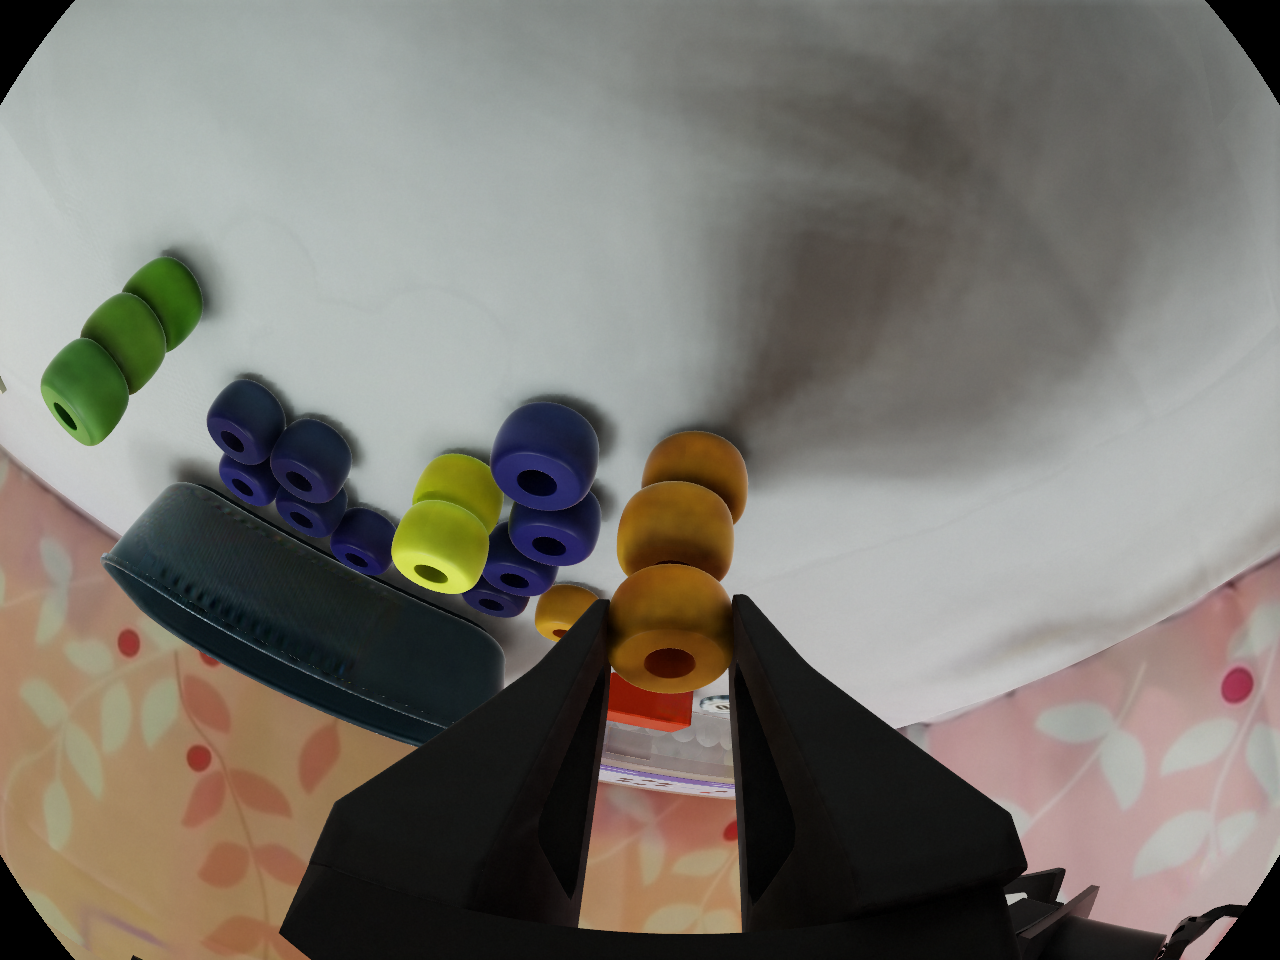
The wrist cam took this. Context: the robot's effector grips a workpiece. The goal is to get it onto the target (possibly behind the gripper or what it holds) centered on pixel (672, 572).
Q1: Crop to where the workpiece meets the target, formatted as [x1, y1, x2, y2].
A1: [550, 500, 760, 710]
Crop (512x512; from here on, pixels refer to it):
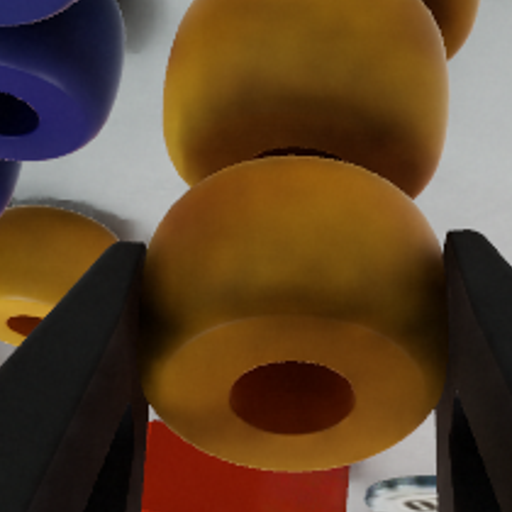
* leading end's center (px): (295, 244)
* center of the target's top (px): (299, 176)
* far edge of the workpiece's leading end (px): (289, 330)
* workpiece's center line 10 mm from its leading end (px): (293, 324)
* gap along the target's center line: 6.3 mm
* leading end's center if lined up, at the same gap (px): (294, 234)
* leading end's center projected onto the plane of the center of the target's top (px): (300, 188)
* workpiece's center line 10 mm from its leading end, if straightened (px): (286, 340)

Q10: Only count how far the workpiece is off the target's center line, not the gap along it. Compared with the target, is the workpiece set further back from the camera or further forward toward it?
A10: Further back

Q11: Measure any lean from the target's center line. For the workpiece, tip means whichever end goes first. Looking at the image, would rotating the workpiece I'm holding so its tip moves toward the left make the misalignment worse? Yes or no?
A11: Yes

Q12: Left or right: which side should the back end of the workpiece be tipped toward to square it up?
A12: Left

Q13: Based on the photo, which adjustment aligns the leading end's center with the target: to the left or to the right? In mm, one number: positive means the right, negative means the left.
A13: -0.2

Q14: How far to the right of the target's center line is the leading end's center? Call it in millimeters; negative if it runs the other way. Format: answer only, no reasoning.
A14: +0.2

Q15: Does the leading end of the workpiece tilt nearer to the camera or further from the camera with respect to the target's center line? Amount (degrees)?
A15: 16.9 degrees further

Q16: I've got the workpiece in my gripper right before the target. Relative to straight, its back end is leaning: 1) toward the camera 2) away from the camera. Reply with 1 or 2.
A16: 1
